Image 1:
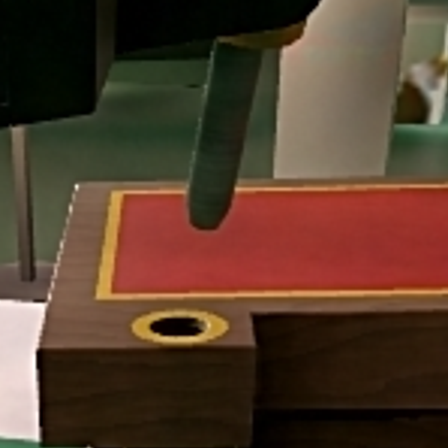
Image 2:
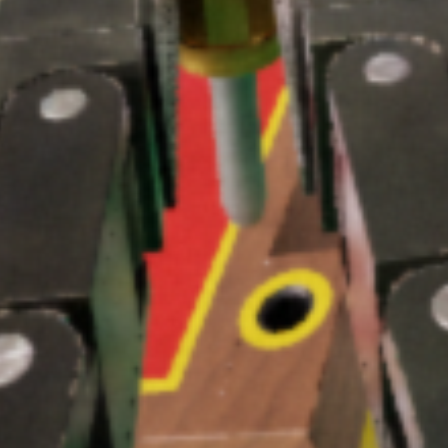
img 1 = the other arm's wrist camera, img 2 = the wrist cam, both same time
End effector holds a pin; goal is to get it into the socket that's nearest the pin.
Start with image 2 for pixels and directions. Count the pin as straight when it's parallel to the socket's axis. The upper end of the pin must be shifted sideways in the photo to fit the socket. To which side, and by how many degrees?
Left, 16°

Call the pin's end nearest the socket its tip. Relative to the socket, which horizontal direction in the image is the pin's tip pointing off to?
Left

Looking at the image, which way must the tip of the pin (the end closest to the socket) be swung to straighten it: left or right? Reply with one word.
right

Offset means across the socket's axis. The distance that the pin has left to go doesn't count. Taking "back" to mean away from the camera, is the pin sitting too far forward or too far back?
too far back

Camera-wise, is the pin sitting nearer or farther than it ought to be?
farther

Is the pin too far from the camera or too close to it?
Too far from the camera, by 3.4 mm.
